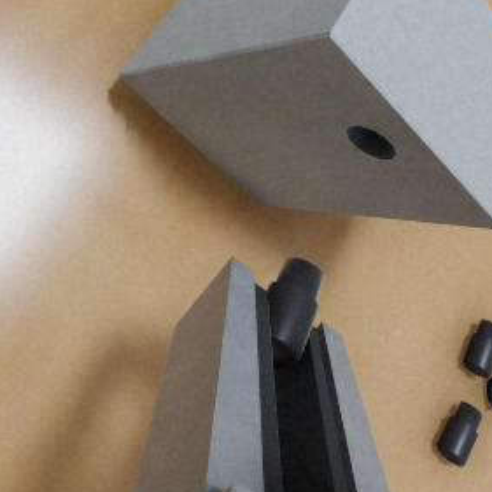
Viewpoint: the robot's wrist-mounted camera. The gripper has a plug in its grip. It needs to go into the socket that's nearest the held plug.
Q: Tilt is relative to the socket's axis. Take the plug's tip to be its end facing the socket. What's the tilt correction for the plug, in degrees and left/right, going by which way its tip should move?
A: 5° right
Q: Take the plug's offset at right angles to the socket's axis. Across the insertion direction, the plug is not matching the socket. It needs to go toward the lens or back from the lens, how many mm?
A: Back from the lens, 1.8 mm.
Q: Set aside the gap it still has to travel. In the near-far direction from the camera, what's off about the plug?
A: It's too near the camera.
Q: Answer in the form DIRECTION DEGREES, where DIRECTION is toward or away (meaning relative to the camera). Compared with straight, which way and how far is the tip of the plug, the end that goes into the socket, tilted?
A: away 12
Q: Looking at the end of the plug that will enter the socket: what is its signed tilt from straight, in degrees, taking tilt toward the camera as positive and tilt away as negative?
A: -12°
